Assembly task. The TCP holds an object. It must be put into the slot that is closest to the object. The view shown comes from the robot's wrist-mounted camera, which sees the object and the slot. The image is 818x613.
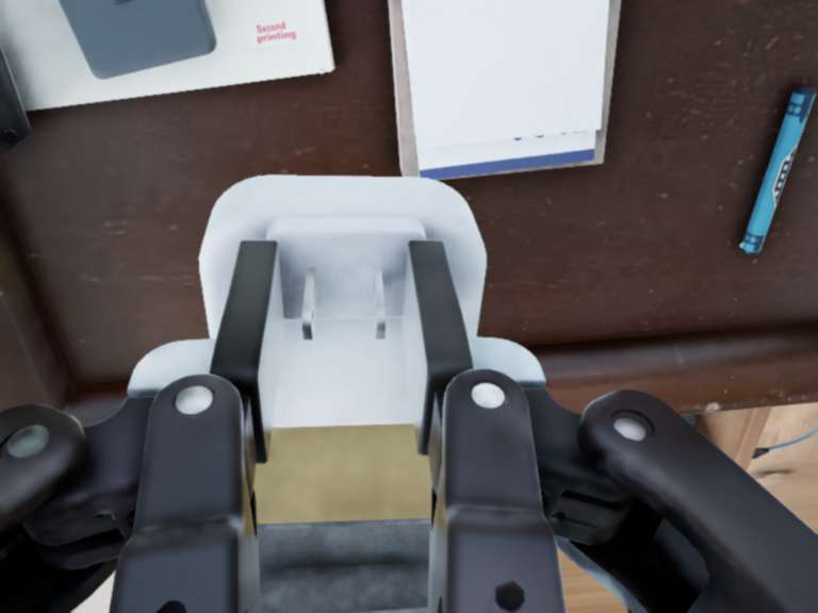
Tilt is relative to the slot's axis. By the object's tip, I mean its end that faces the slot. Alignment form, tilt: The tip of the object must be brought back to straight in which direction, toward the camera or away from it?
The tip must be brought back 6° toward the camera.
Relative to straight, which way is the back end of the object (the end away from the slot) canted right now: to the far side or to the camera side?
Camera side
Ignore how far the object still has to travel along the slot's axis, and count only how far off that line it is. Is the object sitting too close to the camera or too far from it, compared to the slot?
Too far
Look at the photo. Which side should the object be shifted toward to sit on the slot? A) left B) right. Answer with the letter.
A
